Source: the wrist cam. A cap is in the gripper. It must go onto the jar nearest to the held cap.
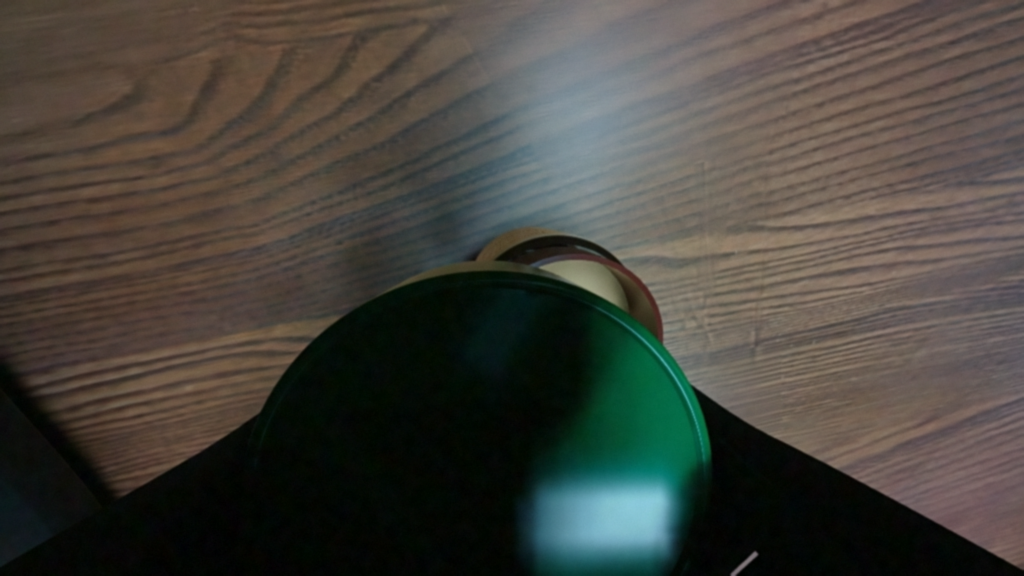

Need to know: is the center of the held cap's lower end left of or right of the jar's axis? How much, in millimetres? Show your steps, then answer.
Leading end at [488, 425], jar at [570, 350]
Gap along the axis ≈ 32.4 mm
Pushed straight on, it lands at [484, 354]
Its miss has a component of 82.0 px left
Scale that way ≈ 3.35 px/mm
Offset = 82.0 / 3.35 = 24.5 mm
Answer: 24.5 mm left

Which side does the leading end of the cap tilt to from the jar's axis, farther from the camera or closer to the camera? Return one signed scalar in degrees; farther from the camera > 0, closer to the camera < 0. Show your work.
If it were straight, the cap would be seen about 37° from end-on
It's seen about 30° from end-on
Its back end leans 37 - 30 = 7° closer to the camera, so its leading end points farther from the camera
Answer: 7
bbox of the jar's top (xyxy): [473, 254, 662, 434]
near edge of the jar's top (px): [541, 258]
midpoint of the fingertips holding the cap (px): [487, 369]
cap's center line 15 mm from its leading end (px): [490, 478]
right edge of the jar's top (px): [662, 317]
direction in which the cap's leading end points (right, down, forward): [-0.09, -0.12, 0.99]
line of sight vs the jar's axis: 29 degrees
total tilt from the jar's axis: 7 degrees
